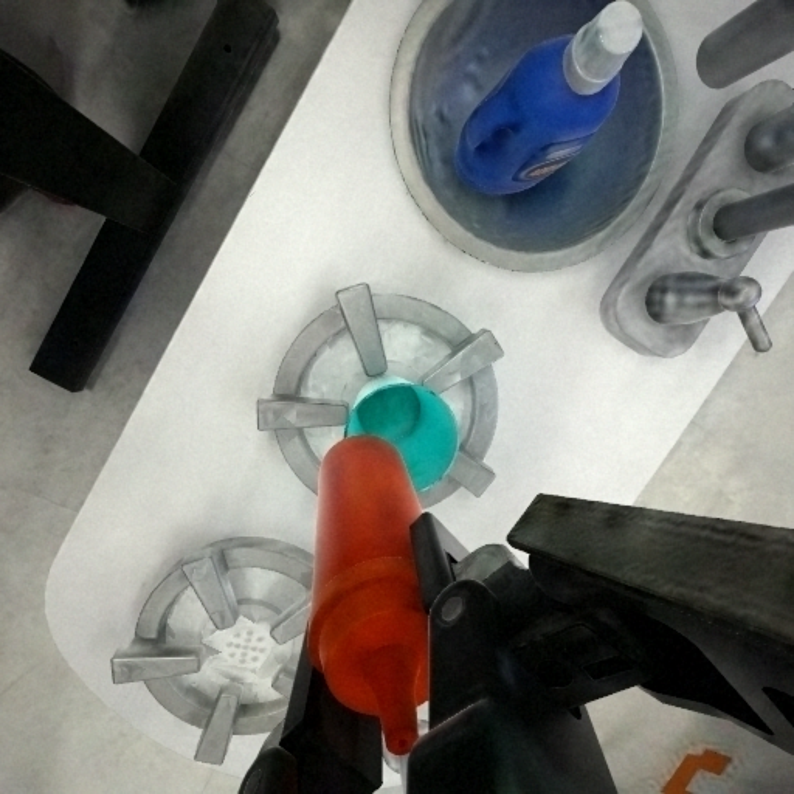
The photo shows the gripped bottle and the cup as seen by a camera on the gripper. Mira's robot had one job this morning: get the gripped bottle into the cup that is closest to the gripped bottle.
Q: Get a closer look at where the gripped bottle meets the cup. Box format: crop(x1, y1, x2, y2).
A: crop(130, 314, 610, 794)
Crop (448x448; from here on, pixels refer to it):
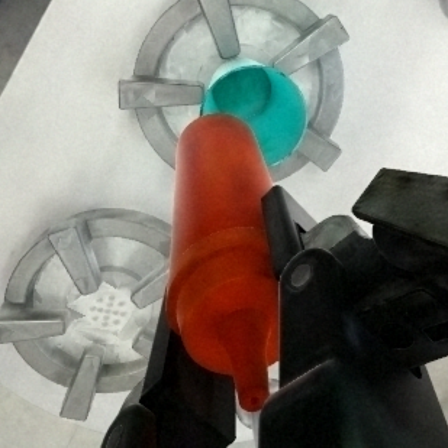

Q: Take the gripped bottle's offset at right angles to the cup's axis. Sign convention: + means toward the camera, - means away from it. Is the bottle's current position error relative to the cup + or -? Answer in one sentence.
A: The error is -.

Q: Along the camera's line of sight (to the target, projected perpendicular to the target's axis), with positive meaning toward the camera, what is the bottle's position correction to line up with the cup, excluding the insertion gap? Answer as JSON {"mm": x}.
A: {"mm": 9.6}

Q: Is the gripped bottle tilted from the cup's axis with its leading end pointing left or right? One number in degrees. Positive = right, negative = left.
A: -0.5

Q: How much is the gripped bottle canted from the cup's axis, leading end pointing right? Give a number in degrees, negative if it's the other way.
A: -0.5

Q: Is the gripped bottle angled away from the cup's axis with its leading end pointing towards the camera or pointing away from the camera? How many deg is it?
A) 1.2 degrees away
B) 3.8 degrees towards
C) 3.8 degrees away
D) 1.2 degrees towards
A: B

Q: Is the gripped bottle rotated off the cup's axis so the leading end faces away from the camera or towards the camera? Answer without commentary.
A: Towards
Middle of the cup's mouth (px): (254, 119)
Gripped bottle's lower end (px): (217, 149)
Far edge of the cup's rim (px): (264, 166)
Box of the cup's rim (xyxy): [202, 67, 305, 167]
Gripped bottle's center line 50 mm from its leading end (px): (224, 212)
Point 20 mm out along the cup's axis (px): (259, 132)
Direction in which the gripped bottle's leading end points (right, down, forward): [-0.12, -0.23, 0.96]
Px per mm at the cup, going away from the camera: 2.1
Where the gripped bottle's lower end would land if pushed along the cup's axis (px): (217, 148)
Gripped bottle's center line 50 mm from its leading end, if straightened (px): (221, 203)
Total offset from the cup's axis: 21.3 mm
